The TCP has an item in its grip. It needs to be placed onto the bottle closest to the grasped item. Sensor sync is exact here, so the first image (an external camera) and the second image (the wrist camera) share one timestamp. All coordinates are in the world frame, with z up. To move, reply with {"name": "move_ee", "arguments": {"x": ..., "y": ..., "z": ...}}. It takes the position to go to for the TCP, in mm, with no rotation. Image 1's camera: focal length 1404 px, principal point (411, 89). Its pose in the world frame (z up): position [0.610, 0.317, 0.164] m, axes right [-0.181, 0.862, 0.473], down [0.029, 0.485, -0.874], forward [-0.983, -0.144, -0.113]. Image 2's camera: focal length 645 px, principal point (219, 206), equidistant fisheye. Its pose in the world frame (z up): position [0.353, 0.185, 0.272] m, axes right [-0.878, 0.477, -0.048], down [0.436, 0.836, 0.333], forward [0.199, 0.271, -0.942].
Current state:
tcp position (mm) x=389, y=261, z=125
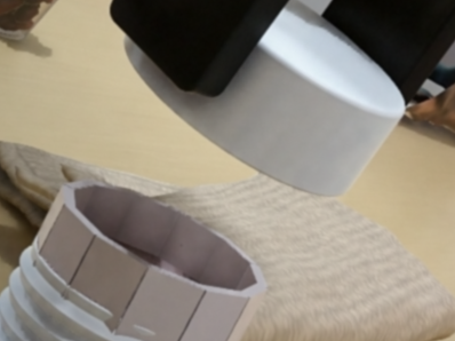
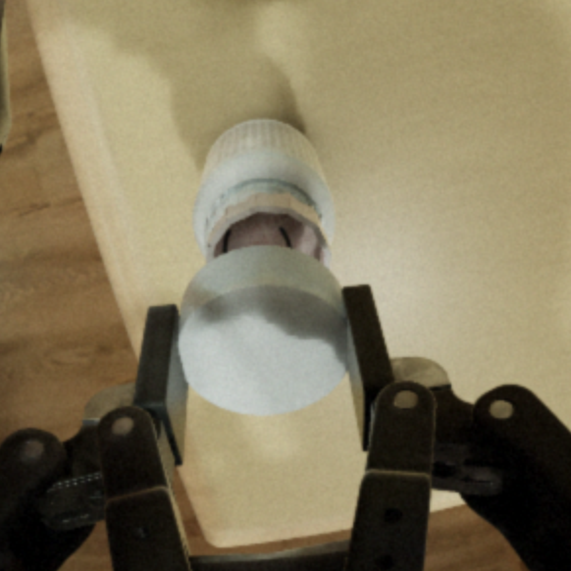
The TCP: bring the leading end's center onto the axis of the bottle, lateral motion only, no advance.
{"name": "move_ee", "arguments": {"x": 386, "y": 259, "z": 125}}
